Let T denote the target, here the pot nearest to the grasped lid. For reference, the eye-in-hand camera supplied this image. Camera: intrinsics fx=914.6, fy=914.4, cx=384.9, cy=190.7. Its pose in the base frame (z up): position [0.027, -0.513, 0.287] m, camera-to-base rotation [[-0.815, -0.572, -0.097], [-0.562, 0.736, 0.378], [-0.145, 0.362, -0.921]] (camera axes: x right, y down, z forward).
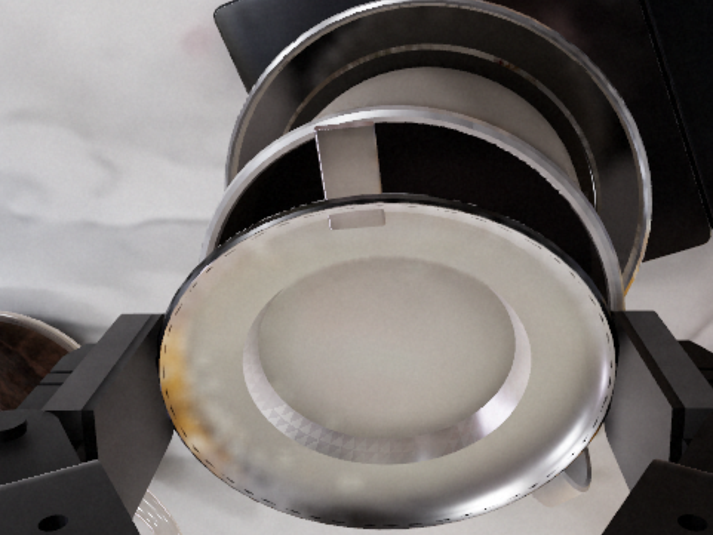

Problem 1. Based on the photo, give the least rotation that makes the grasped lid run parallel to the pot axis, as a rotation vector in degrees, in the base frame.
[6, 14, 0]
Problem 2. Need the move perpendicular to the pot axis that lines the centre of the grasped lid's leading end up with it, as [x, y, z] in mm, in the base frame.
[-1.0, -1.7, 0.0]
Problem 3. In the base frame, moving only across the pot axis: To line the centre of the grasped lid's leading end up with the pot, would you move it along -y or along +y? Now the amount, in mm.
1.7 mm -y
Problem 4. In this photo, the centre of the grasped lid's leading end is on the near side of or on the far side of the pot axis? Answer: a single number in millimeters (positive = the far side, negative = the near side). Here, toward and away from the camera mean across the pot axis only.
+1.2
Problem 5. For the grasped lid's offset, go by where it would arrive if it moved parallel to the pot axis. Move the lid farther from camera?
No
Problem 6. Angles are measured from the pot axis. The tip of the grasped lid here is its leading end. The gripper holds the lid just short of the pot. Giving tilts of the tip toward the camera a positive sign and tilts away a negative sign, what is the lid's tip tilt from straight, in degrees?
+10.8°
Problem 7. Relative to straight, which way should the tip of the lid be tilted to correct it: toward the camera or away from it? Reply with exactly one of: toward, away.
away
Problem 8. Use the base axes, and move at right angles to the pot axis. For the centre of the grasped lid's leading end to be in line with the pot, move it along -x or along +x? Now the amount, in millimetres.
1.0 mm -x
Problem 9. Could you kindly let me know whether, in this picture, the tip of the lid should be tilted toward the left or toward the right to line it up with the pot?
The tip should be tilted toward the right.
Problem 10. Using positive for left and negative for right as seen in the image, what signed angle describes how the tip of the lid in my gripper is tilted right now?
10.4°
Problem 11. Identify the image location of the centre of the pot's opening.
[403, 316]
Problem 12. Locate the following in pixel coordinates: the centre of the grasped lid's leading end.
[386, 344]
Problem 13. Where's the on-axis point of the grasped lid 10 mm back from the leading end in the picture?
[386, 389]
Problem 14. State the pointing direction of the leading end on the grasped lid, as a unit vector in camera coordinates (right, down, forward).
[0.01, -0.56, 0.83]
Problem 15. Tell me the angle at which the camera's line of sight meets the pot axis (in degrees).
30.0
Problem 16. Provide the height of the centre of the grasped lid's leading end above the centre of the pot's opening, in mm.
8.4
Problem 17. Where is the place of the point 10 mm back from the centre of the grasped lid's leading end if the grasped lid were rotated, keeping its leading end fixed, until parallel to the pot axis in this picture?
[377, 377]
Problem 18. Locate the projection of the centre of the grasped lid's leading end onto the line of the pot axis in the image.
[397, 340]
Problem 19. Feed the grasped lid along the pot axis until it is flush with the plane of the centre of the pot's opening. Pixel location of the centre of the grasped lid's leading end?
[393, 319]
